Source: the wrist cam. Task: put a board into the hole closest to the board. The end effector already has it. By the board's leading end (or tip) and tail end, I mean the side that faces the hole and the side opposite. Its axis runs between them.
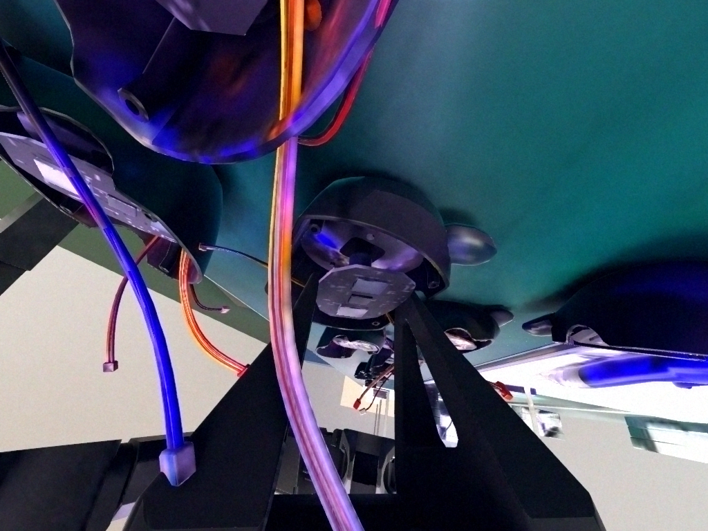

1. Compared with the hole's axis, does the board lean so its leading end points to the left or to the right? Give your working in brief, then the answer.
Leading end at (360, 256)
20 mm back along its center line: (358, 291)
If it were straight, that would be at (353, 290)
The difference has a component of 5.0 px to the right
At about 2.02 px/mm, that's 5.0 / 2.02 = 2.5 mm
Its tail end leans asin(2.5 / 20) = 7° that way, so its leading end points to the left
So: Left
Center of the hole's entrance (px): (361, 251)
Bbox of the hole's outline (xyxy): [336, 234, 388, 265]
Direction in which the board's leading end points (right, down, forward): [0.06, -0.87, 0.49]
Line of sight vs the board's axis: 59°
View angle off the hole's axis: 57°
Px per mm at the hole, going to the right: 1.8
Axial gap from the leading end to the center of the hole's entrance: 3.2 mm
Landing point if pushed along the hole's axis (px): (361, 251)
